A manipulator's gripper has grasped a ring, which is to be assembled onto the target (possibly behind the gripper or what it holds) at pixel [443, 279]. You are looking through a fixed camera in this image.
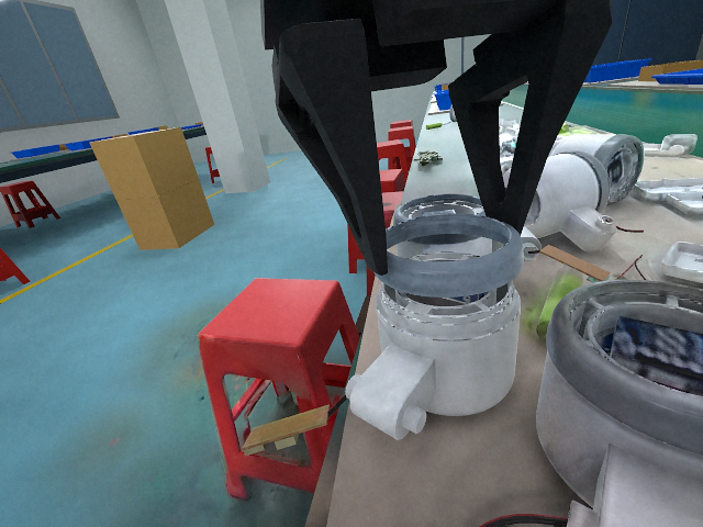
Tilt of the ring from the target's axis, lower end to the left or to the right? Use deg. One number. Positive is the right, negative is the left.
0.8
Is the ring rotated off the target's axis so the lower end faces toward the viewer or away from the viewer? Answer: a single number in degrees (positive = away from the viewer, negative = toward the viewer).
-1.3
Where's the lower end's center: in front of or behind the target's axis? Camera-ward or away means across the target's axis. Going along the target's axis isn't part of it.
behind
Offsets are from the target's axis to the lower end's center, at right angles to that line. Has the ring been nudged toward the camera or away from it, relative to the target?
Away from it
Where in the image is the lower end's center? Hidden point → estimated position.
(443, 259)
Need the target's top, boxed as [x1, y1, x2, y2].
[381, 251, 513, 317]
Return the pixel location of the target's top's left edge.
(381, 279)
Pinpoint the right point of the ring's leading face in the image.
(521, 257)
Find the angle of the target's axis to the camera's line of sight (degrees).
59.3
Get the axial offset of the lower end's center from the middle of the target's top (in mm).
5.3
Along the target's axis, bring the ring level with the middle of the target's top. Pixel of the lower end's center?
(443, 270)
